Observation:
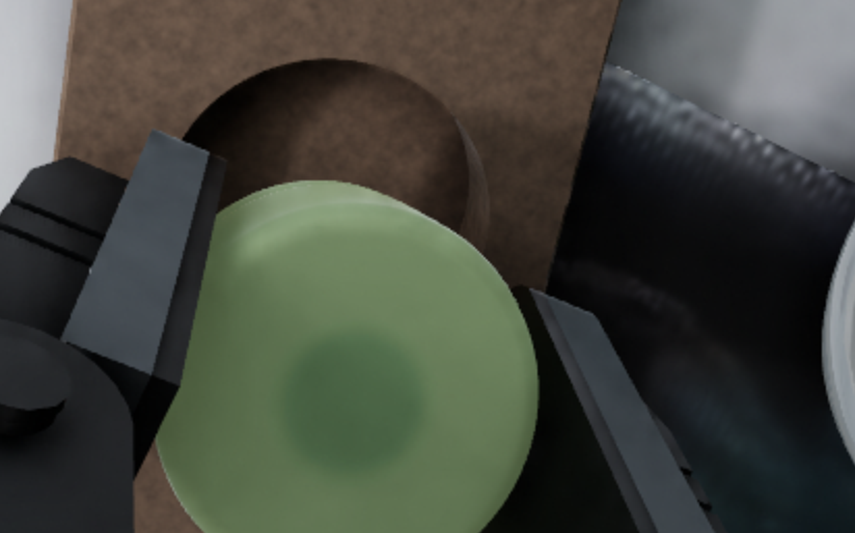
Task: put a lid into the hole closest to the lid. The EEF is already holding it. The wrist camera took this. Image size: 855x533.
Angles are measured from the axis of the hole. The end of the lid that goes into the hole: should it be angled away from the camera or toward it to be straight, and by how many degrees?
Toward the camera, 12°

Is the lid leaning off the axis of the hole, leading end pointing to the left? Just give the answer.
Yes

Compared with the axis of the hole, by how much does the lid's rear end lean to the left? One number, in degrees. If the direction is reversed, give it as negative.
-7

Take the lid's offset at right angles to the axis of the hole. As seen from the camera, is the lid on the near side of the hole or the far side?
far

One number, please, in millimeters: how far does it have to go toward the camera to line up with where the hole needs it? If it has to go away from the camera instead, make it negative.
+4 mm

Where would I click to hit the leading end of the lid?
x=315, y=345

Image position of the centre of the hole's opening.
x=325, y=221

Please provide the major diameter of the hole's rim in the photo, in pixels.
331

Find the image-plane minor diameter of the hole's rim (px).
309

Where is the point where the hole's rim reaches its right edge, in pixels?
x=488, y=194

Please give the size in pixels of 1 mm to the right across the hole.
9.6

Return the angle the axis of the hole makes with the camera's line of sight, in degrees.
20

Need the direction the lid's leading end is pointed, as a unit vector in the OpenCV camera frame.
[-0.14, -0.05, 0.99]

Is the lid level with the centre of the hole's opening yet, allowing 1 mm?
No

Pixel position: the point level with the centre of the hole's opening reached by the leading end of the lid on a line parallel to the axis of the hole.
x=305, y=263
